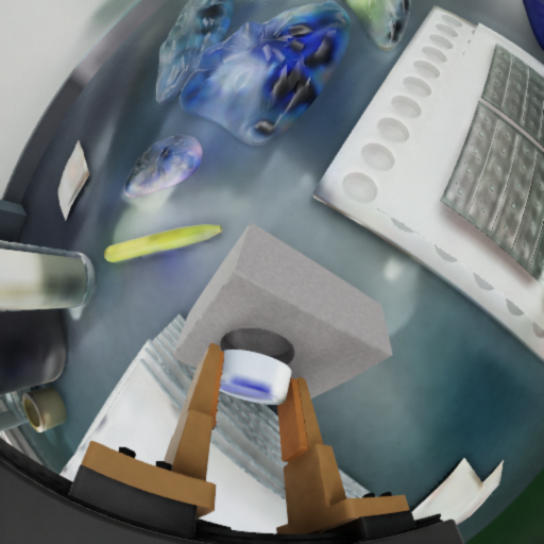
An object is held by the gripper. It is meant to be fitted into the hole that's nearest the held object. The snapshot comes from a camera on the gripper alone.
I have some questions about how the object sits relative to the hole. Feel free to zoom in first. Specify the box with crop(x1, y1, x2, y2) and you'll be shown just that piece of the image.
crop(180, 290, 320, 430)
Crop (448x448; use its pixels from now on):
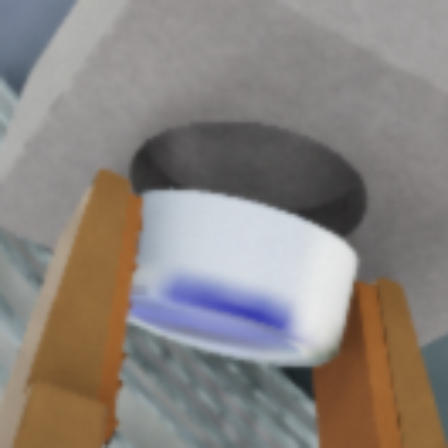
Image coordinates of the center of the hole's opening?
(247, 195)
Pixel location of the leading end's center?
(241, 239)
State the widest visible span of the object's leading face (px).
234
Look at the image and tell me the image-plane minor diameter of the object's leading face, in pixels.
69
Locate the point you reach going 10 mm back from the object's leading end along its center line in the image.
(222, 309)
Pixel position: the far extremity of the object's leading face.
(238, 270)
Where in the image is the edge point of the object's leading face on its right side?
(356, 267)
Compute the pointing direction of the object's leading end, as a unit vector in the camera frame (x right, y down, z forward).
[0.22, -0.77, 0.60]
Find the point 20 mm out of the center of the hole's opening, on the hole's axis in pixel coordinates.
(225, 326)
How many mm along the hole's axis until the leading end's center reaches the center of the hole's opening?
6.9 mm
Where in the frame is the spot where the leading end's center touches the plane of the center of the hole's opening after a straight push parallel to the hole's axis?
(248, 197)
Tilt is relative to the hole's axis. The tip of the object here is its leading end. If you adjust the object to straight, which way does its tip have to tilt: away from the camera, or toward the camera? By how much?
Away from the camera, 12.8 degrees
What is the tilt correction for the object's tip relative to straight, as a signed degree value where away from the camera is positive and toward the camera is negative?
+12.8°
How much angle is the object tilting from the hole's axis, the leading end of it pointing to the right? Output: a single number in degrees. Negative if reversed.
5.3
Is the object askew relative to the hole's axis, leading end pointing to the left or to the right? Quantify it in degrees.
5.3 deg right
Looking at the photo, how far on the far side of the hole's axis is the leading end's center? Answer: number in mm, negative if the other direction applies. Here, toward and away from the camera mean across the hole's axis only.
0.3
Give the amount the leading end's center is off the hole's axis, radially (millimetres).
0.4
